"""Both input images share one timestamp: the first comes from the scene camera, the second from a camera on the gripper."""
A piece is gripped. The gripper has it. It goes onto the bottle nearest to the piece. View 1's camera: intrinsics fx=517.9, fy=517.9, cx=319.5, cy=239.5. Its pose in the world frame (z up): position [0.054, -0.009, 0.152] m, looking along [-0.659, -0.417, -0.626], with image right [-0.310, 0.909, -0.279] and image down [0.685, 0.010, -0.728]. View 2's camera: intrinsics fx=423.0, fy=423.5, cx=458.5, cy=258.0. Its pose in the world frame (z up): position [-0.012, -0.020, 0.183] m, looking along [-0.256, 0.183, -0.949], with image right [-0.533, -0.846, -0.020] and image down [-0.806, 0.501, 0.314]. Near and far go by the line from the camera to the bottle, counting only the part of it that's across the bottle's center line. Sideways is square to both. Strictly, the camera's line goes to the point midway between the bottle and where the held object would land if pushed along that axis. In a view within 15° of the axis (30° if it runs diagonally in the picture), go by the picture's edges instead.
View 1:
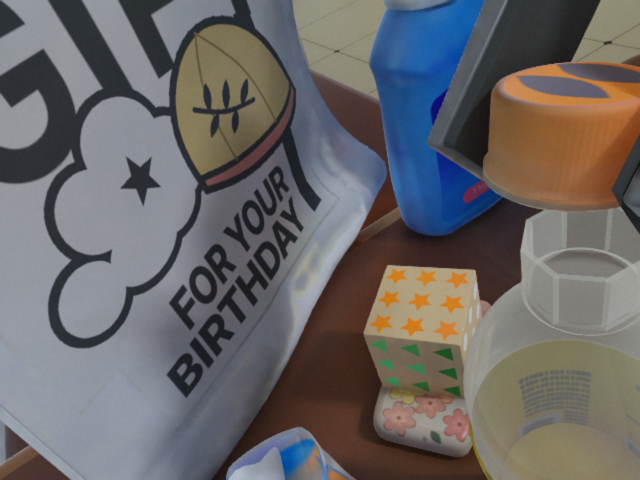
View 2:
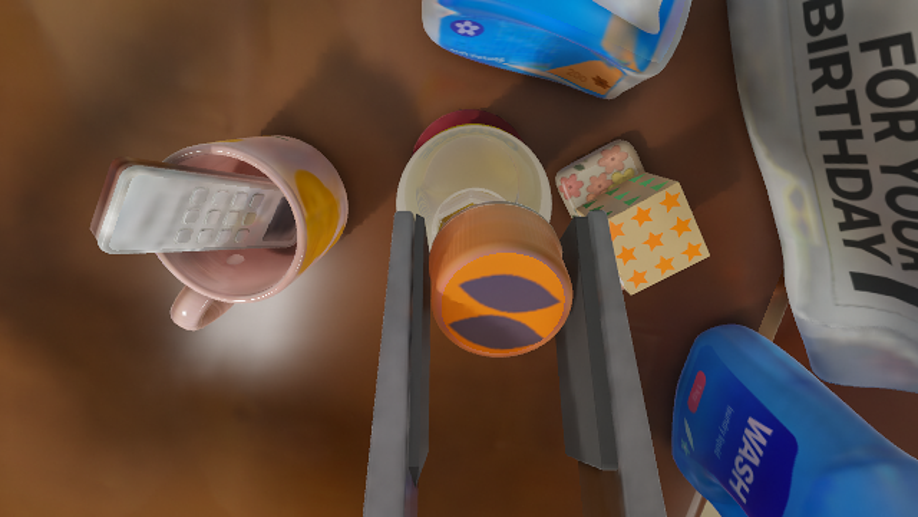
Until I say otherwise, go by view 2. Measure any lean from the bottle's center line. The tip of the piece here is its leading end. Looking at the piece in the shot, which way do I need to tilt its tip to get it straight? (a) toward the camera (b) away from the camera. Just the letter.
b

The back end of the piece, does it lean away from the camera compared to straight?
Yes

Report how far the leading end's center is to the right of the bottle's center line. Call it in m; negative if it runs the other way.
0.0046

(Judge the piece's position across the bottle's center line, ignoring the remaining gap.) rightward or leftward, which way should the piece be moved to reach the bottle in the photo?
leftward

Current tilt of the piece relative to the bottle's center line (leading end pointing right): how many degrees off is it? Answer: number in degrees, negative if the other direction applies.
0

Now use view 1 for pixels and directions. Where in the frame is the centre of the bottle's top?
(584, 237)

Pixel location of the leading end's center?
(565, 174)

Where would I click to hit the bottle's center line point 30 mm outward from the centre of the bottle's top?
(591, 123)

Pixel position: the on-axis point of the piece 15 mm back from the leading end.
(573, 106)

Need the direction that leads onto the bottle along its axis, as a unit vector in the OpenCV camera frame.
[0.28, 0.73, 0.63]

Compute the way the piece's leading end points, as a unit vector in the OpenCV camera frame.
[0.14, 0.84, 0.52]

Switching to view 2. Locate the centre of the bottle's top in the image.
(475, 245)

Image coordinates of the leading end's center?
(494, 261)

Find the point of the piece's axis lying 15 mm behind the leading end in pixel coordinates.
(500, 294)

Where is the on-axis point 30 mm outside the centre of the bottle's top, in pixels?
(478, 282)

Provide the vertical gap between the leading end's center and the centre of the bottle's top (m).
0.0166 m

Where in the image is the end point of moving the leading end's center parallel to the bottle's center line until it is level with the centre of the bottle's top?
(491, 243)

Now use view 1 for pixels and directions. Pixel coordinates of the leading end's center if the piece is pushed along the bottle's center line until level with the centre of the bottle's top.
(564, 231)
